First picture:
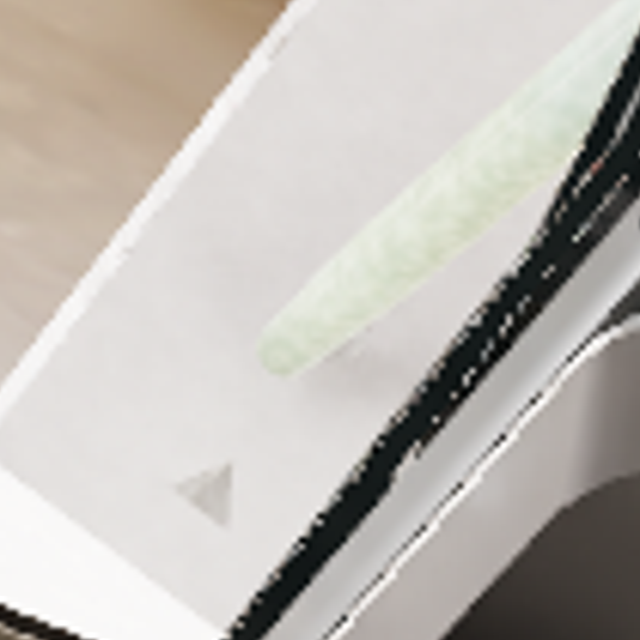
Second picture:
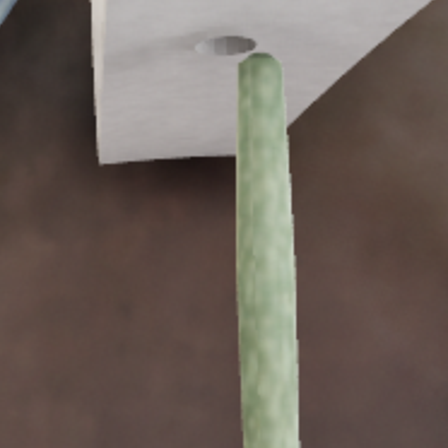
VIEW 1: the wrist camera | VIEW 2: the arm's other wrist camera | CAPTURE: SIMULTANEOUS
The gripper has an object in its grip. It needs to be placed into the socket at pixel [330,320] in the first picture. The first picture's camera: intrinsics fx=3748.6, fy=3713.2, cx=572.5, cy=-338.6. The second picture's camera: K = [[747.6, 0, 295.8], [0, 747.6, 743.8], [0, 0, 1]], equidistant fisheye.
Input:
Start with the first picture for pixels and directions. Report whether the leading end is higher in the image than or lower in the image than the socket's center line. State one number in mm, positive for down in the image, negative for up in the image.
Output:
4.0
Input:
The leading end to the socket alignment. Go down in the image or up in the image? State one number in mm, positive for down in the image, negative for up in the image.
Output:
-4.0
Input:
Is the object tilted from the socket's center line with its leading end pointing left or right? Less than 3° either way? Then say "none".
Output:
none
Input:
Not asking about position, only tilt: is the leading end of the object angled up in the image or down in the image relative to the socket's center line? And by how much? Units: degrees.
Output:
Up, 1°
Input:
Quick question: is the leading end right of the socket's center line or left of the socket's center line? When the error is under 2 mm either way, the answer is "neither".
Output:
Left
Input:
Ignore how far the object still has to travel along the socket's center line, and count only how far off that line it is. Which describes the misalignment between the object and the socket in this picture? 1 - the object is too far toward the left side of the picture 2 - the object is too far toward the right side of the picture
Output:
1
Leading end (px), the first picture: [279, 353]
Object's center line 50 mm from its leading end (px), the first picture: [567, 106]
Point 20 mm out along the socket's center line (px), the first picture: [429, 227]
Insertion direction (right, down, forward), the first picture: [-0.38, 0.45, 0.81]
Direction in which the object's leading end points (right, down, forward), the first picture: [-0.39, 0.44, 0.81]
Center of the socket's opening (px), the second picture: [226, 46]
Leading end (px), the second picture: [259, 55]
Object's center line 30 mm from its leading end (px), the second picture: [268, 359]
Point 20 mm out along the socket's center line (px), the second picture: [236, 228]
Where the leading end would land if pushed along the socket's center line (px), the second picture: [257, 25]
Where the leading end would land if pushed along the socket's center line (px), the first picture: [264, 367]
